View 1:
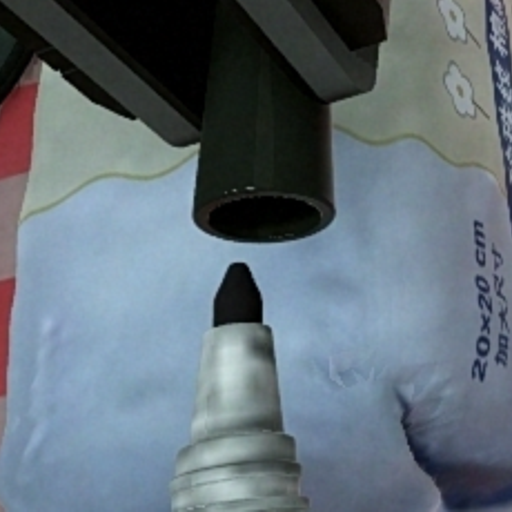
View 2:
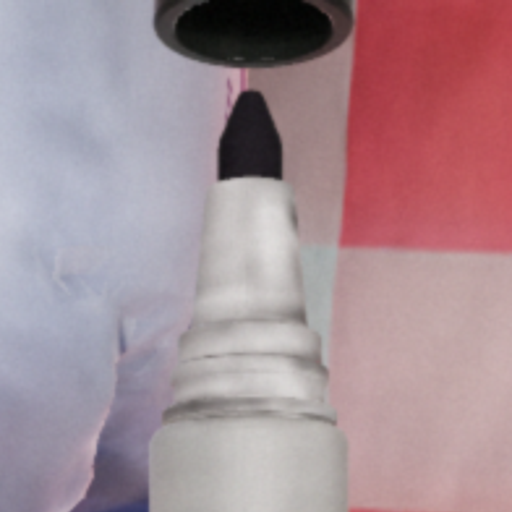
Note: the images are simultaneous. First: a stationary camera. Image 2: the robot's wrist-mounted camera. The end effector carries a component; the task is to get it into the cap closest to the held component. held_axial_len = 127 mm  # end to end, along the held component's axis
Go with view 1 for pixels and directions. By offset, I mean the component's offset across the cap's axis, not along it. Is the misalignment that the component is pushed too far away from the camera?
No
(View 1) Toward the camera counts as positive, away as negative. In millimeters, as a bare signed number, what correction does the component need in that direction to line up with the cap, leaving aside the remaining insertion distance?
-3.7
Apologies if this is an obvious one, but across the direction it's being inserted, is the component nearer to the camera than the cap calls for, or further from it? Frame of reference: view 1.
nearer
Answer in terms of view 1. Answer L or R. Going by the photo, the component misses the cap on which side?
L
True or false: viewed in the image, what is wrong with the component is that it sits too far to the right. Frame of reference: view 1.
False
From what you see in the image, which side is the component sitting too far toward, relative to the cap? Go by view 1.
The left
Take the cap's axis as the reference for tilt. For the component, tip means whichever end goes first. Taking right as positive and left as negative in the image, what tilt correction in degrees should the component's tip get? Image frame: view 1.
2°
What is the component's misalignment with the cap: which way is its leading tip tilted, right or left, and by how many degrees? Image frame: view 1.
Left, 2 degrees
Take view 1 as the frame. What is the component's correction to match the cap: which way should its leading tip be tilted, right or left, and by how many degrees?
Right, 2 degrees
